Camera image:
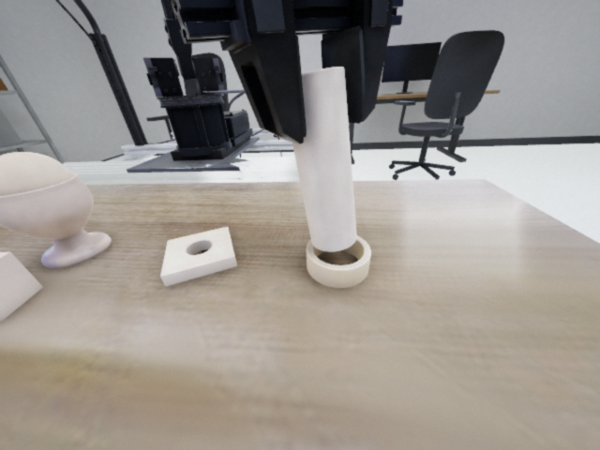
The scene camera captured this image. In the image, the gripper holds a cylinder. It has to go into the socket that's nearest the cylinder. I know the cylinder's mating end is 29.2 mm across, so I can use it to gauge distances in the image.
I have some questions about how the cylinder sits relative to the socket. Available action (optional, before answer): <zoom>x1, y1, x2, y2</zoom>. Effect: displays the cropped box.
<zoom>120, 10, 450, 340</zoom>
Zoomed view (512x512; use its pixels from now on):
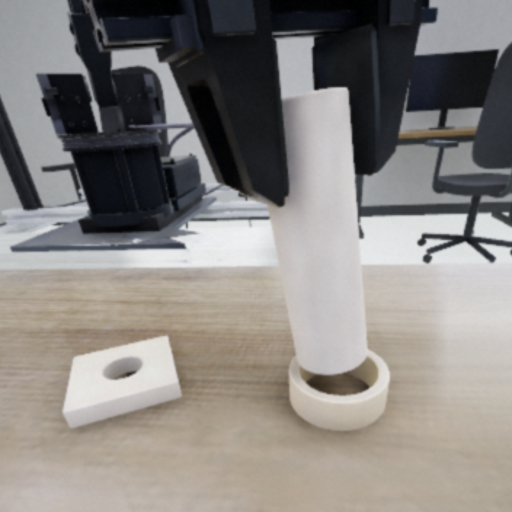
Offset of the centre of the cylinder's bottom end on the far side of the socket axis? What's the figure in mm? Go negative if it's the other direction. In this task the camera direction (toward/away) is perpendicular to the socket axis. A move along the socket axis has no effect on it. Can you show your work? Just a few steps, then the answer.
Lower end at x=331, y=353, socket at x=338, y=367
Gap along the axis ≈ 4.3 mm
Pushed straight in, it lands at x=331, y=362
Its miss has a component of 5.4 px further from the camera
Scale that way ≈ 1.42 px/mm
Offset = 5.4 / 1.42 = 3.8 mm
Final answer: 3.8
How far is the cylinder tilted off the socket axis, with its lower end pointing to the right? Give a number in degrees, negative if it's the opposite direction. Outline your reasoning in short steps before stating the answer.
Lower end at x=331, y=353
50 mm back along its center line: x=315, y=234
If it were straight, that would be at x=336, y=233
The difference has a component of 20.5 px to the left
At about 2.91 px/mm, that's 20.5 / 2.91 = 7.0 mm
Its top leans asin(7.0 / 50) = 8° that way, so its lower end points to the right
Final answer: 8
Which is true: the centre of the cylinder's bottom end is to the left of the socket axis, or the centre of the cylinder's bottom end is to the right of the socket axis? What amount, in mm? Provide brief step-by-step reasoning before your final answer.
Lower end at x=331, y=353, socket at x=338, y=367
Gap along the axis ≈ 4.3 mm
Pushed straight in, it lands at x=331, y=362
Its miss has a component of 7.2 px to the left
Scale that way ≈ 2.42 px/mm
Offset = 7.2 / 2.42 = 3.0 mm
Final answer: Left, 3.0 mm
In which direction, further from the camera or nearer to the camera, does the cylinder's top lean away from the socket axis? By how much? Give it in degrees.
Further, 1°
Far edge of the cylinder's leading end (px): x=332, y=335
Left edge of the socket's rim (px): x=298, y=365
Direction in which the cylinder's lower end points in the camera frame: [0.19, 0.86, 0.48]
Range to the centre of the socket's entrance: 14.5 cm
